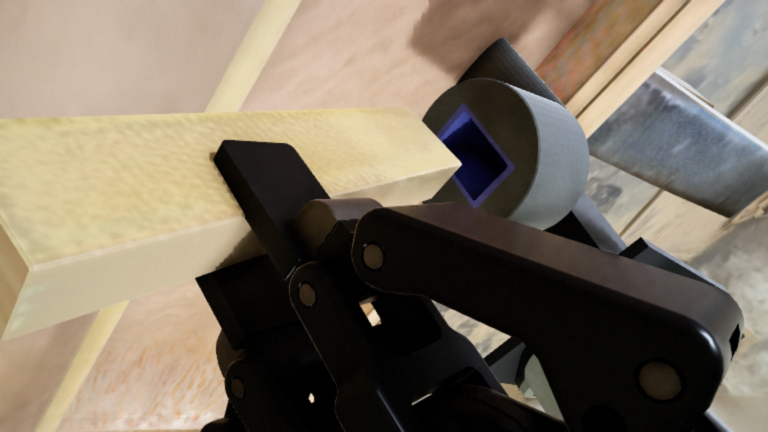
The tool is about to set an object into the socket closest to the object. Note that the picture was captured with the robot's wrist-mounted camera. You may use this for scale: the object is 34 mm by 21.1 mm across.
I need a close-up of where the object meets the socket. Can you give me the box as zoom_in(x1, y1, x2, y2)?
zoom_in(230, 0, 560, 330)
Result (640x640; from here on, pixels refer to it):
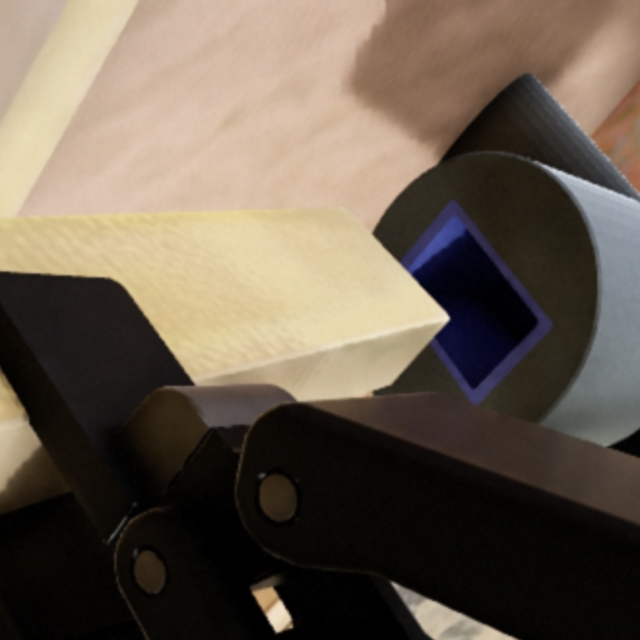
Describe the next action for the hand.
Tilt the object's rear end 9 deg up in the image and 14 deg away from the camera, pivoting on its leading end. Move the object 2.8 mm up in the image and 3.9 mm towards the camera. Then slide it straight in.
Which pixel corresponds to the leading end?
(367, 296)
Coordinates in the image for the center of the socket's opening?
(463, 301)
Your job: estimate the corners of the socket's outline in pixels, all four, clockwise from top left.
(454, 213), (539, 321), (473, 391), (396, 282)
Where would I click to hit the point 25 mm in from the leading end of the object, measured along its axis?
(307, 306)
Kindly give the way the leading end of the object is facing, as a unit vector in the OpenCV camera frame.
[0.53, -0.18, 0.83]
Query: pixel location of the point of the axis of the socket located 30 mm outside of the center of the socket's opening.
(381, 285)
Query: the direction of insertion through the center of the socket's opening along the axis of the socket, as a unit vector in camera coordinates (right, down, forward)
[0.69, 0.03, 0.72]
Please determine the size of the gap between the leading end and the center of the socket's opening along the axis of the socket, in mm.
29.2
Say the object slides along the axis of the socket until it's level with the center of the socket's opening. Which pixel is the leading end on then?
(448, 310)
